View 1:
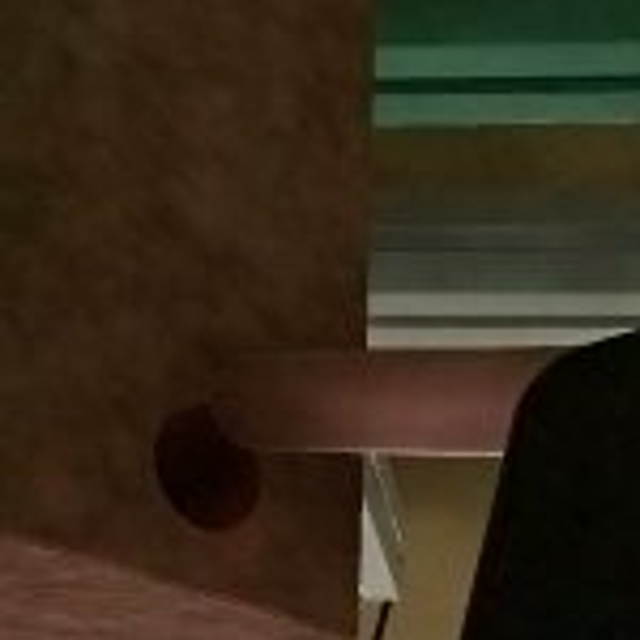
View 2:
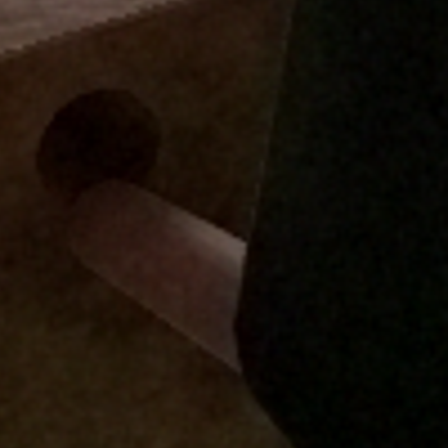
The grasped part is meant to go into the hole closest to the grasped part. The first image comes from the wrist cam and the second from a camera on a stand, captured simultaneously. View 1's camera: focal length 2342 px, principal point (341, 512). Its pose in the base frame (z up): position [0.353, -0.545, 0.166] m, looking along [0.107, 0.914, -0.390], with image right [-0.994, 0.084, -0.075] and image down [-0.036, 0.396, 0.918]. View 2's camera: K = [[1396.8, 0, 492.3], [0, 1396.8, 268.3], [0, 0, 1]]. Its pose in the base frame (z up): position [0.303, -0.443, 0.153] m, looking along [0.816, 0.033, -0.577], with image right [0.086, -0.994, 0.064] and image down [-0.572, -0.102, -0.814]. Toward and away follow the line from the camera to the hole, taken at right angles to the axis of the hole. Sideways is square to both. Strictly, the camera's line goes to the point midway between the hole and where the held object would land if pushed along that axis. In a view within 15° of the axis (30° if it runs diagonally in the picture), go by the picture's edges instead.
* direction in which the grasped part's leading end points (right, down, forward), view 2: [-0.58, -0.25, 0.77]
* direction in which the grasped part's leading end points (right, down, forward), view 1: [-0.64, -0.03, 0.76]
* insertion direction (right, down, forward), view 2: [-0.62, -0.49, 0.62]

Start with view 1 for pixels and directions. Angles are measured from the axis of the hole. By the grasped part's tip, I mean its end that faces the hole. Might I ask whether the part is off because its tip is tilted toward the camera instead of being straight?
No
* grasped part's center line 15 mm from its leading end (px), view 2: (204, 280)
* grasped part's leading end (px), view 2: (104, 220)
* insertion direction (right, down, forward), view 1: [-0.66, 0.25, 0.71]
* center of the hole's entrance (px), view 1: (208, 467)
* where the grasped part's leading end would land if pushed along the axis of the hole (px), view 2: (95, 211)
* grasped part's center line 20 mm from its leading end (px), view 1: (457, 401)

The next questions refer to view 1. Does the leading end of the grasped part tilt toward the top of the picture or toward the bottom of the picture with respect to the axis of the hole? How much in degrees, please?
up, 14 degrees

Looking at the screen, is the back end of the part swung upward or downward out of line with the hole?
downward
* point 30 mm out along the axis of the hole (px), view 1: (562, 320)
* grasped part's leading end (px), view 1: (238, 402)
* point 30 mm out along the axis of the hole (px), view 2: (370, 409)
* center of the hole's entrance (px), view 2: (100, 148)

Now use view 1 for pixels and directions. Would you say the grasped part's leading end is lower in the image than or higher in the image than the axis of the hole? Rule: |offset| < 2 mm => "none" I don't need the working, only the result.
higher
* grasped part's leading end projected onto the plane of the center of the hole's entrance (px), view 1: (225, 408)
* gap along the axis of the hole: 1 mm

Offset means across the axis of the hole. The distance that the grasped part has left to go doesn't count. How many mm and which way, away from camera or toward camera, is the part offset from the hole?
3 mm away from the camera.

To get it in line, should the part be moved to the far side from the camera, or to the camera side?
To the camera side, 3 mm.

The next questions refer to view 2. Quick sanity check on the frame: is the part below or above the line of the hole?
Below

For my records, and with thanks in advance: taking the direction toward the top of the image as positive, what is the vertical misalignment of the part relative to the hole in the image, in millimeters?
-3 mm
